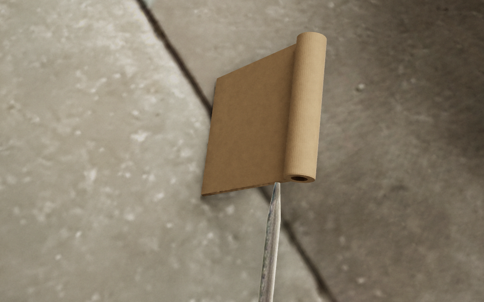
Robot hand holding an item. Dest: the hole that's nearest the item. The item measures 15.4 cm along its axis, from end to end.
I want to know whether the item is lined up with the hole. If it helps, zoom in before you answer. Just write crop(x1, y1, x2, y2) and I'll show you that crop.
crop(220, 140, 320, 240)
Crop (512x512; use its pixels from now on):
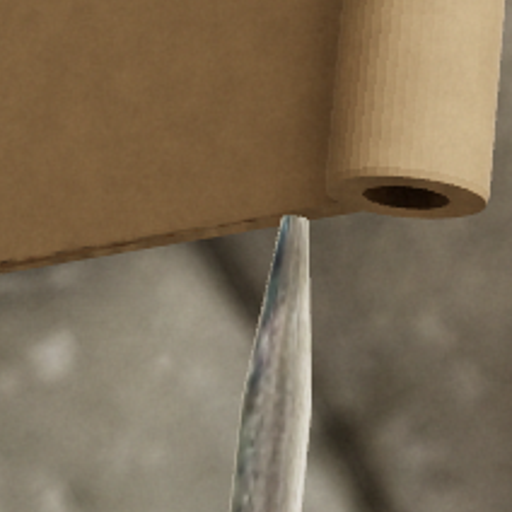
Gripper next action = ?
Move the item 8 mm right and 6 mm closer to the camera. Then push it straight in.
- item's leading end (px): (295, 219)
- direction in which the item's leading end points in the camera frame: [0.12, -0.95, 0.30]
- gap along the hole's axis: 1 mm
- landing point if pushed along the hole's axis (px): (296, 207)
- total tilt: 1°
